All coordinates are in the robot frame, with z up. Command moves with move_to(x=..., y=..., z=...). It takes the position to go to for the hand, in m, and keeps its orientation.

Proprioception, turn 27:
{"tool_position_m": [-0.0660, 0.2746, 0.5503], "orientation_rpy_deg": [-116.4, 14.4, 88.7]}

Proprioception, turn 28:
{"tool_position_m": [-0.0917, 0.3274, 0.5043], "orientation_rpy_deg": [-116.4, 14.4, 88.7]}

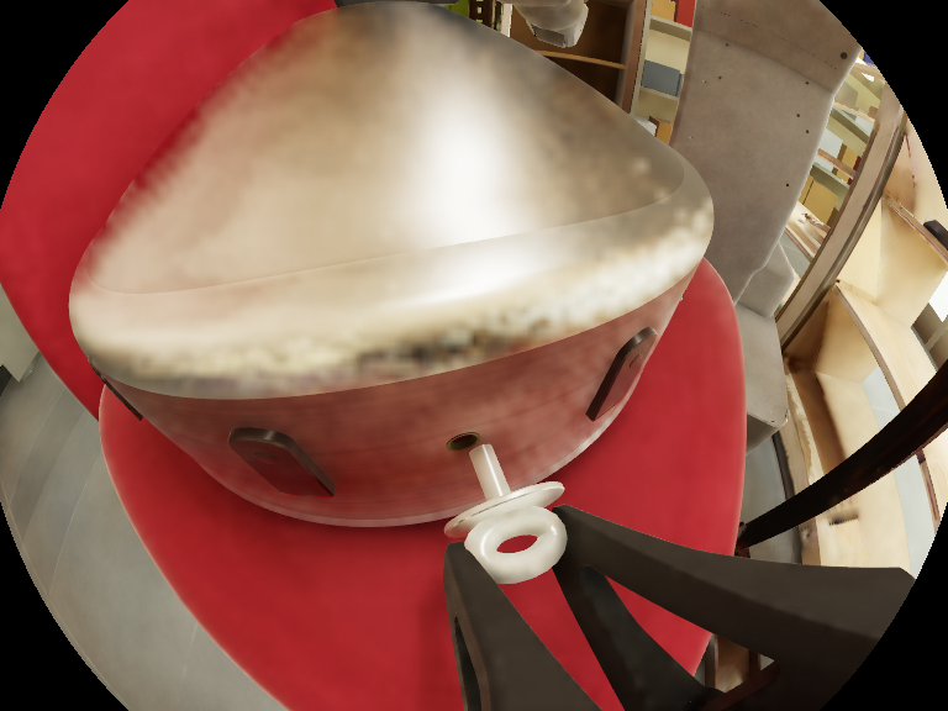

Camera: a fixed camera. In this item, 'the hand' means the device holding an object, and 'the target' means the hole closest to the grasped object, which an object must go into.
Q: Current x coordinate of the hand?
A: -0.0917
